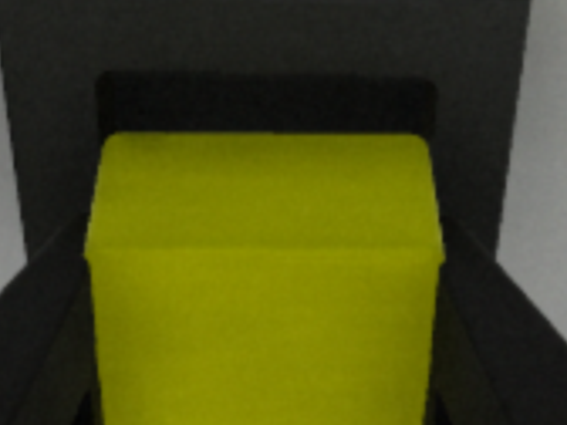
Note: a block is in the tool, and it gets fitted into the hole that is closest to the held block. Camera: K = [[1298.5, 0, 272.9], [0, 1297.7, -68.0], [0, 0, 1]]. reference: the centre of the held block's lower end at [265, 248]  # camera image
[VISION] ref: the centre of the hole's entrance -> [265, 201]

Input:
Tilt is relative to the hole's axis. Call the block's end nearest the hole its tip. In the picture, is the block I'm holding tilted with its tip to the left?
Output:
Yes

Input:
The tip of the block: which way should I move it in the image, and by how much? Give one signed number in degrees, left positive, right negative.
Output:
-2°

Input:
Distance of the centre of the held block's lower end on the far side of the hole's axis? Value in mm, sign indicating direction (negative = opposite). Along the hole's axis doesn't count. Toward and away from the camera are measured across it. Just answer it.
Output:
2

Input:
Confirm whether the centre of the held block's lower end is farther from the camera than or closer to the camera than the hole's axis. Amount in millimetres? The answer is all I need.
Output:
Farther, 2 mm

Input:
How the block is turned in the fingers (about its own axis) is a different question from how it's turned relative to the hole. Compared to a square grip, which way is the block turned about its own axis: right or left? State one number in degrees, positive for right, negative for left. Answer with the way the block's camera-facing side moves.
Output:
0

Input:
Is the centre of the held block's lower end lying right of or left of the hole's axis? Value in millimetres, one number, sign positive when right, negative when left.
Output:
0

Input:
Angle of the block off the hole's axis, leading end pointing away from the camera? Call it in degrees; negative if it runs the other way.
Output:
1
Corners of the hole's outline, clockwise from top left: [93, 69], [439, 77], [416, 318], [113, 309]
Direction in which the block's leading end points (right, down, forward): [0.00, -0.51, 0.86]
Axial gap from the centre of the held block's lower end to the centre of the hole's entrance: 4 mm
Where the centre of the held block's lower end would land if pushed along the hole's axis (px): [267, 219]
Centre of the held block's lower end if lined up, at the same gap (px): [263, 230]
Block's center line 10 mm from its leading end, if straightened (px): [261, 335]
